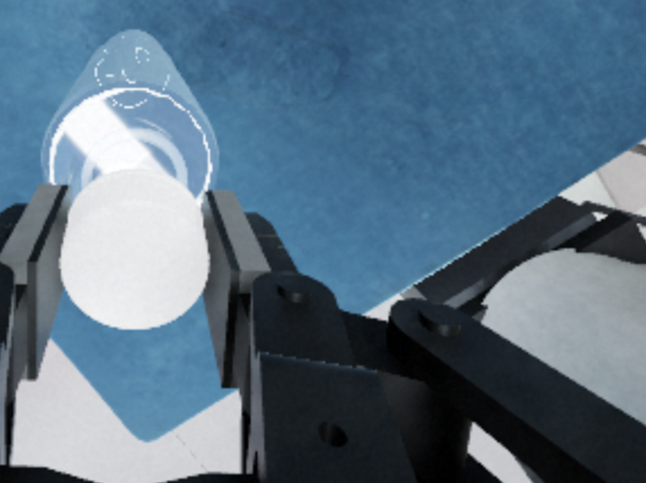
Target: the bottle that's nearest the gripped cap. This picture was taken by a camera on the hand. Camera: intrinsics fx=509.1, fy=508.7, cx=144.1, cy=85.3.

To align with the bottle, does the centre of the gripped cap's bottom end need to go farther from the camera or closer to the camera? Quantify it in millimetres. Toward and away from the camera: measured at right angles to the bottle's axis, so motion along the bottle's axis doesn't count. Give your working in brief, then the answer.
Leading end at (135, 230), bottle at (134, 182)
Gap along the axis ≈ 30.6 mm
Pushed straight on, it lands at (135, 182)
Its miss has a component of 0.0 px closer to the camera
Scale that way ≈ 3.24 px/mm
Offset = 0.0 / 3.24 = 0.0 mm
So: 0.0 mm
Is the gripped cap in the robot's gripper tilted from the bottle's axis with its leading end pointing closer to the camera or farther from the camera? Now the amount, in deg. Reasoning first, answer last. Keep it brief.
Leading end at (135, 230)
10 mm back along its center line: (134, 255)
If it were straight, that would be at (135, 251)
The difference has a component of 4.0 px farther from the camera
At about 4.31 px/mm, that's 4.0 / 4.31 = 0.9 mm
Its tail end leans asin(0.9 / 10) = 5° that way, so its leading end points closer to the camera
So: Closer, 5°
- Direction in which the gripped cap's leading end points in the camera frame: [-0.01, -0.27, 0.96]
